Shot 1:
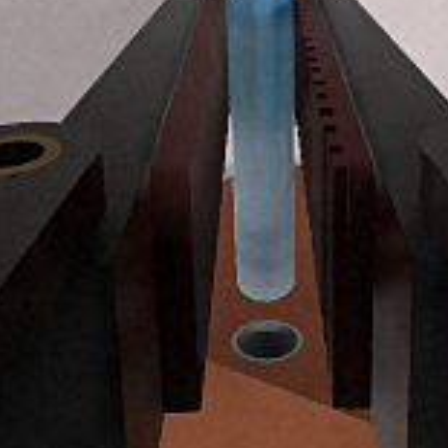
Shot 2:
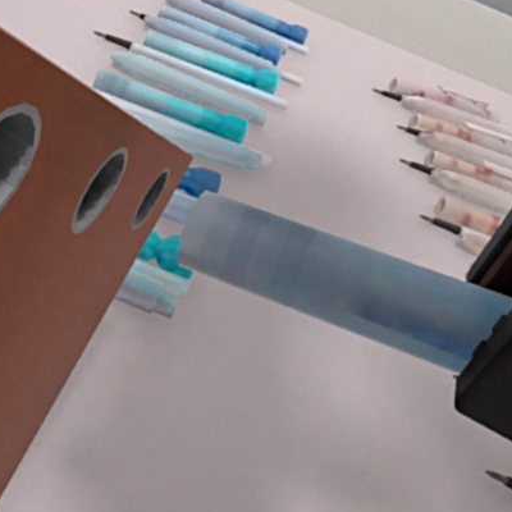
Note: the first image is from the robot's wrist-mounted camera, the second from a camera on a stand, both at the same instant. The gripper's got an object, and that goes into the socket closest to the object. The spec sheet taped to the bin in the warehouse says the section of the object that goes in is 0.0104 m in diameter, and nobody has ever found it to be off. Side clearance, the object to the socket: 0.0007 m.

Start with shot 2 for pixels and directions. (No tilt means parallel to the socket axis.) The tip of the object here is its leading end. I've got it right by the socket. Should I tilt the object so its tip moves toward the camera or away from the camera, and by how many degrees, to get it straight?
Tip toward the camera, 7.9°

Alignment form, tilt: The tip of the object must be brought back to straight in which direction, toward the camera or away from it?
The tip must be brought back 7.9° toward the camera.

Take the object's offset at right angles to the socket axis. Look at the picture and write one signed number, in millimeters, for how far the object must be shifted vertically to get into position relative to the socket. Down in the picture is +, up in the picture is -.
+2.0 mm

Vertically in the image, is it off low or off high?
High

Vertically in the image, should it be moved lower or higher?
Lower

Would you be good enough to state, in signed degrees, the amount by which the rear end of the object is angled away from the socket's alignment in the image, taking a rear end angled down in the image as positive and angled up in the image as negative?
-9.5°

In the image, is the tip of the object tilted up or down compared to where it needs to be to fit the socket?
down

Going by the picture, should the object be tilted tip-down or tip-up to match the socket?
tip-up

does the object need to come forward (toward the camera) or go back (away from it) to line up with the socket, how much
back, 1.6 mm
